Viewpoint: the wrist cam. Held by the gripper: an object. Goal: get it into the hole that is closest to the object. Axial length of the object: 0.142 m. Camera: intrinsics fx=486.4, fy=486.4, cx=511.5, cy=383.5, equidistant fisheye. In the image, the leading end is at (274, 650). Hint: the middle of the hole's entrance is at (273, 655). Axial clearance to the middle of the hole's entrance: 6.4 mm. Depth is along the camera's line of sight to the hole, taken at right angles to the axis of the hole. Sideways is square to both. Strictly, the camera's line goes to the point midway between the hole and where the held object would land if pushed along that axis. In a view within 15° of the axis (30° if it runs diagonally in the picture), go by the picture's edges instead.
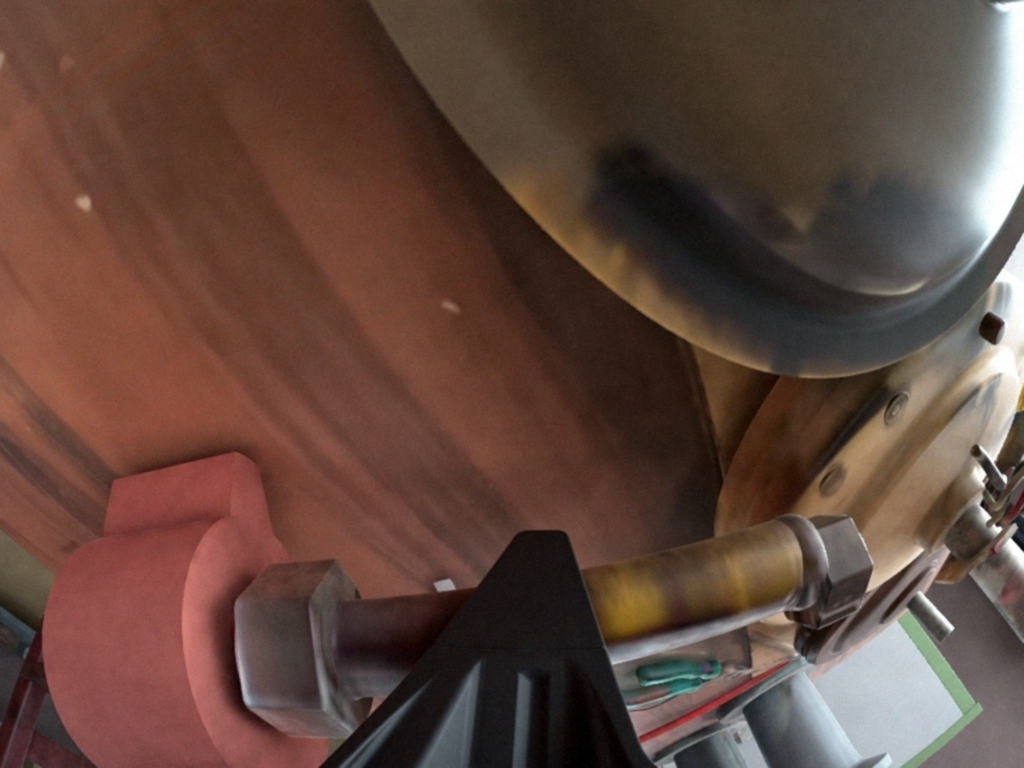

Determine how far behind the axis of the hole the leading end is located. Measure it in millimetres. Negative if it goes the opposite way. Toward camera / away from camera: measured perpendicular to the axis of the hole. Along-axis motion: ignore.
-11
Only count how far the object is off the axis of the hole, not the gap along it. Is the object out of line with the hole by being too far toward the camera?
Yes
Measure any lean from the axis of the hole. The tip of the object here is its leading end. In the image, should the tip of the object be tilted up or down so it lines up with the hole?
down
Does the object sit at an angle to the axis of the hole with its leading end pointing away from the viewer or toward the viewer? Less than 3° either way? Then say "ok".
ok
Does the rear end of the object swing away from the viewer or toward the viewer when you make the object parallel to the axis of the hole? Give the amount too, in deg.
Away, 0.4°
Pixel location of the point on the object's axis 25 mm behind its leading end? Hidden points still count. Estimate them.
(373, 647)
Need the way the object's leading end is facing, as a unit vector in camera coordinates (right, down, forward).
[-0.99, 0.15, -0.07]
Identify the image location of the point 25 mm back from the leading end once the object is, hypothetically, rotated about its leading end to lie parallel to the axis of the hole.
(371, 637)
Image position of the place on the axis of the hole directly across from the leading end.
(294, 653)
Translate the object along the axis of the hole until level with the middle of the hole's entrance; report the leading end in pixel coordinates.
(251, 652)
